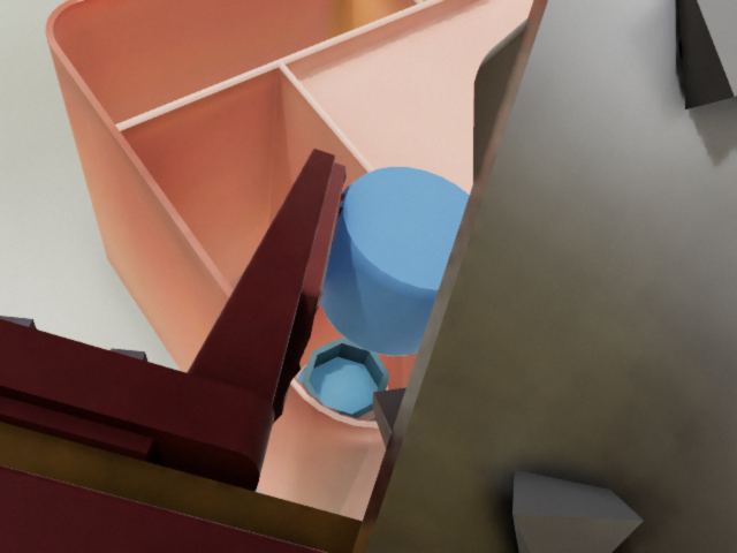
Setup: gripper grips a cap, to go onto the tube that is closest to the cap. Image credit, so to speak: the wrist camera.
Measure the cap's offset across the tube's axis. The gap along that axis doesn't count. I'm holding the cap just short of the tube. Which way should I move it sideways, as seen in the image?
Left.
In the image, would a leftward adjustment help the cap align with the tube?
Yes
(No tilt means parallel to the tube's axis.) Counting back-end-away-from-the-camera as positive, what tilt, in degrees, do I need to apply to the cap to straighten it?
-9 degrees
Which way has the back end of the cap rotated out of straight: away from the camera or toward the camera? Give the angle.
Away from the camera, 9°
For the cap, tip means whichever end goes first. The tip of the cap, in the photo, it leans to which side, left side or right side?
left
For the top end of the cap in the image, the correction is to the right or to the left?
left
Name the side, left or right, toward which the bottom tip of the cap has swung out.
left
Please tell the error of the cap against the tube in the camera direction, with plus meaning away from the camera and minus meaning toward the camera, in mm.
-2.4 mm
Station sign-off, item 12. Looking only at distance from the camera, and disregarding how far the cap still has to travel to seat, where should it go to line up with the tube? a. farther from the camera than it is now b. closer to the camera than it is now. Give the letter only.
a
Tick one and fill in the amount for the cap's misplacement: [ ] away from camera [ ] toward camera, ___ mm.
Toward camera, 2.4 mm
